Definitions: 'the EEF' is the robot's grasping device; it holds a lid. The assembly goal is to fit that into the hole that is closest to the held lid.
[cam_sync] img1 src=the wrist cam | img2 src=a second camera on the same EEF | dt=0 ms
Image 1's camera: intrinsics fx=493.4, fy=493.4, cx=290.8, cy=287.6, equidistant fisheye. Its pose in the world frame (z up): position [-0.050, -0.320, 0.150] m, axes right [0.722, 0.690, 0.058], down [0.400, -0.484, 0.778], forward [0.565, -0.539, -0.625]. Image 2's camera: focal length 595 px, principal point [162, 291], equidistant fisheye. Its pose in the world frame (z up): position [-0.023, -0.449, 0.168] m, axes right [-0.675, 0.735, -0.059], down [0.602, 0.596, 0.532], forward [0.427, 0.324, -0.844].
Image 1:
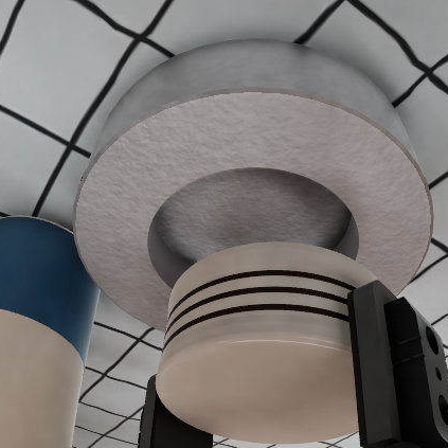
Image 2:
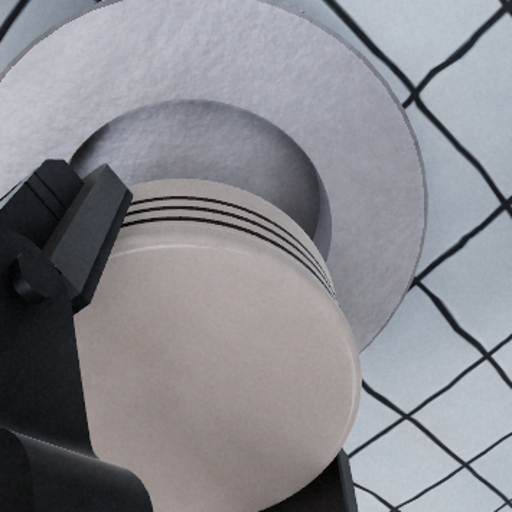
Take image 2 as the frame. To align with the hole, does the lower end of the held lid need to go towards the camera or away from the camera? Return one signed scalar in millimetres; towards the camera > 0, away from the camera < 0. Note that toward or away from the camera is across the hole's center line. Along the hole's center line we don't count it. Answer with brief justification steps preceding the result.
Image 2: leading end at [183, 325], hole at [190, 239]
Image 1: leading end at [279, 318], hole at [253, 252]
Let g be the gap along the axis, d the offset away from image 2's camera, and s the offset to the right in image 2
s ≈ -0.6 mm
In image 2 it looks 17.9 mm out along the axis: 0.46 g + 0.89 d = 17.9
In image 1 it looks 18.8 mm out along the axis: 0.73 g - 0.01 d - 0.68 s = 18.8
Solving: g = 25.3 mm, d = 7.0 mm
Answer: +7.0

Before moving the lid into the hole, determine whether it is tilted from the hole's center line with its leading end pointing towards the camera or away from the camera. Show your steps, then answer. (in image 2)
Leading end at [183, 325]
20 mm back along its center line: [178, 385]
If it were straight, that would be at [179, 390]
The difference has a component of 5.2 px towards the camera
At about 4.18 px/mm, that's 5.2 / 4.18 = 1.2 mm
Its rear end leans asin(1.2 / 20) = 3° that way, so its leading end points away from the camera
Answer: away

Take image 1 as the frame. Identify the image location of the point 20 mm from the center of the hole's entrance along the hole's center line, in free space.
[254, 302]

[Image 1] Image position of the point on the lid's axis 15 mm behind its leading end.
[278, 363]

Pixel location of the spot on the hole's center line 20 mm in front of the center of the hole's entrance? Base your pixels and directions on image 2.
[188, 283]

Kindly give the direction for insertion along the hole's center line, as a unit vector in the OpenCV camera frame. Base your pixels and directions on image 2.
[0.06, -0.53, 0.84]

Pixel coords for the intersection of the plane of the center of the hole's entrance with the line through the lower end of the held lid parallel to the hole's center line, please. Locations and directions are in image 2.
[186, 265]

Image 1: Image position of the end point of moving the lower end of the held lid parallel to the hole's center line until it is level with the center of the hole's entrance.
[275, 253]

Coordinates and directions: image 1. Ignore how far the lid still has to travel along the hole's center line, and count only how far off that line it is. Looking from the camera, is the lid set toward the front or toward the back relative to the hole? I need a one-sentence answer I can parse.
It is set toward the back.

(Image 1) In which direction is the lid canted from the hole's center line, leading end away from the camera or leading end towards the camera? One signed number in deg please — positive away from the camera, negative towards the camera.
0

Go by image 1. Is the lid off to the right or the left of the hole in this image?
The right

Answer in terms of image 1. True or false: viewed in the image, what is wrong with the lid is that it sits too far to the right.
True
